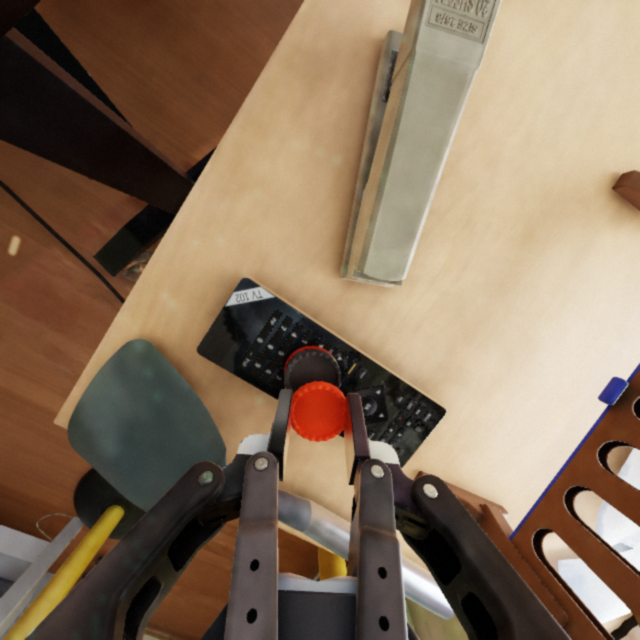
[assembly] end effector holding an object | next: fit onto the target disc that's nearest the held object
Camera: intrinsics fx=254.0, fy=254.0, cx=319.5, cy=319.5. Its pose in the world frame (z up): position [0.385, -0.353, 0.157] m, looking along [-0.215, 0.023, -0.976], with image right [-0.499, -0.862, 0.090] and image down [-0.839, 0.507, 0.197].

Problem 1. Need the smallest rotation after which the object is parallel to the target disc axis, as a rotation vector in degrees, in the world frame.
[2, -5, 0]
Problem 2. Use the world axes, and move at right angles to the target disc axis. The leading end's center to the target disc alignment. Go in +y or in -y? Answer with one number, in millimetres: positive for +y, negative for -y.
-5.5
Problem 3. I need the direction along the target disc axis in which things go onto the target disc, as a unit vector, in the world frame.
[0.00, 0.00, -1.00]
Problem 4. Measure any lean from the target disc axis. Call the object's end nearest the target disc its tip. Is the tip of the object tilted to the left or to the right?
The tip is tilted to the right.
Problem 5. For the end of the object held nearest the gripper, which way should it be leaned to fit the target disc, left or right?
right
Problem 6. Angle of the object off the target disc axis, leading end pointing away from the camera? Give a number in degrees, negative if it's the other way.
4
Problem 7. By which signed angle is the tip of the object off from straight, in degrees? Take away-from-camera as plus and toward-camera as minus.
+4°
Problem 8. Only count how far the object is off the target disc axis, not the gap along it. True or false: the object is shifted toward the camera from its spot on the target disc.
False
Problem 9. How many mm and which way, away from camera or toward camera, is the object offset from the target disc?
15.8 mm away from the camera.
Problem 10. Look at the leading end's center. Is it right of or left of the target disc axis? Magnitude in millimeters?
right, 0.5 mm
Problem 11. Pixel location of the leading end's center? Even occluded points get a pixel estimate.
(318, 408)
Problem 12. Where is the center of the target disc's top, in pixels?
(313, 379)
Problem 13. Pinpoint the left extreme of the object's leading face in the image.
(289, 412)
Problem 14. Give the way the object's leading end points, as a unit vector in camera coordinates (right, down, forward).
[-0.01, -0.14, 0.99]
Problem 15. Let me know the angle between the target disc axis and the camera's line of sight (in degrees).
25°
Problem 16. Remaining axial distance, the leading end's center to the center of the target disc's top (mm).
4.9 mm
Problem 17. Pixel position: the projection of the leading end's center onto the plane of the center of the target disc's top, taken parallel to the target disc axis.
(317, 404)
